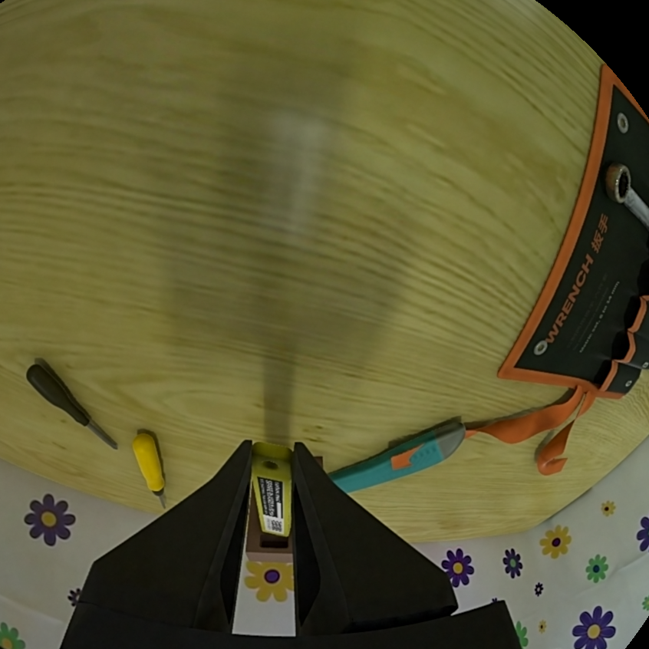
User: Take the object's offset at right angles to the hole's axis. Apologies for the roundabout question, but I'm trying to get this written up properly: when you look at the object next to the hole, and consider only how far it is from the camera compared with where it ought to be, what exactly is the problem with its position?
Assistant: It's too far from the camera
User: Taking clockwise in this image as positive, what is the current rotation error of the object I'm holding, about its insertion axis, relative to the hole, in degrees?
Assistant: +11°
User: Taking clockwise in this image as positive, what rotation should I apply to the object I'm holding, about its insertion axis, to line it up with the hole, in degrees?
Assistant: -11°
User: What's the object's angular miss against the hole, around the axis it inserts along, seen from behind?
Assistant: 11 degrees clockwise
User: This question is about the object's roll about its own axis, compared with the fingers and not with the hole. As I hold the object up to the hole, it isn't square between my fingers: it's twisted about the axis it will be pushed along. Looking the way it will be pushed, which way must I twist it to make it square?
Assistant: Counterclockwise
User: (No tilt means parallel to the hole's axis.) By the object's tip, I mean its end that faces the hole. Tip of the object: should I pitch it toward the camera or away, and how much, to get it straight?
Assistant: Toward, 4°
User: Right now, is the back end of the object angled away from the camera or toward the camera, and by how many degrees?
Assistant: Toward the camera, 4 degrees
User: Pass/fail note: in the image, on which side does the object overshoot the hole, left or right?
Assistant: Right
